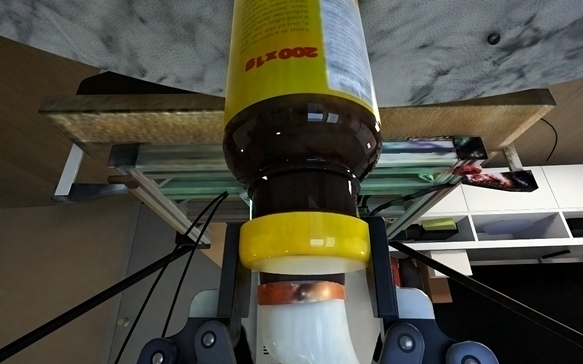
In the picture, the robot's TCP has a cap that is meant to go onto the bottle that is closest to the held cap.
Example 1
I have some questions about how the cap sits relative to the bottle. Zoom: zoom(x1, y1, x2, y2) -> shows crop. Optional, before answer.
zoom(200, 130, 380, 310)
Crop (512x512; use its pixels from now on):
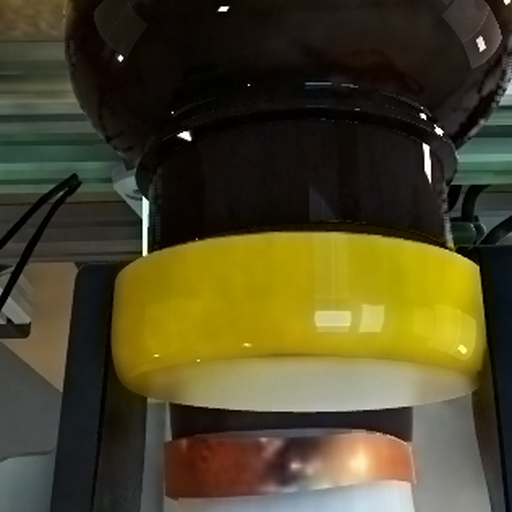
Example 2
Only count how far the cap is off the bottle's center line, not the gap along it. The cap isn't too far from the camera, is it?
No, it isn't.
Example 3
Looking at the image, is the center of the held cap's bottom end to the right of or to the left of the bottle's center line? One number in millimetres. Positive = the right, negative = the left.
-0.1
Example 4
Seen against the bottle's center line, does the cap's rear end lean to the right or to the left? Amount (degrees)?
2 degrees left
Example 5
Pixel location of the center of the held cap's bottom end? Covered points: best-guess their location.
(299, 290)
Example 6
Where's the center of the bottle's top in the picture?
(299, 275)
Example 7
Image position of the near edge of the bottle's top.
(297, 222)
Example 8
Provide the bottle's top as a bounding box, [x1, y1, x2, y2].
[148, 223, 456, 312]
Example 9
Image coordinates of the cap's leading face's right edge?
(484, 288)
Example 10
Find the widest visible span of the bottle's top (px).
308
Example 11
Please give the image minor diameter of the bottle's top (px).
89
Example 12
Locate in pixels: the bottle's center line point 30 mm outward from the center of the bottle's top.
(308, 475)
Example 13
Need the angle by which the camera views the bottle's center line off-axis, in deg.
74
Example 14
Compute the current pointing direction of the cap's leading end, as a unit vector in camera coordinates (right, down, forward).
[0.01, -0.91, 0.42]
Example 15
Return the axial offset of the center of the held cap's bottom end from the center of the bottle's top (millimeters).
3.5
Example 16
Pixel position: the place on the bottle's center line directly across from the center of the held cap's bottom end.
(300, 296)
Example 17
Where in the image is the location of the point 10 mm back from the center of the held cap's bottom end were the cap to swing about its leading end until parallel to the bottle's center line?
(302, 355)
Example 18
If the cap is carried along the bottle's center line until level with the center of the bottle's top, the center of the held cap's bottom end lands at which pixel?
(298, 268)
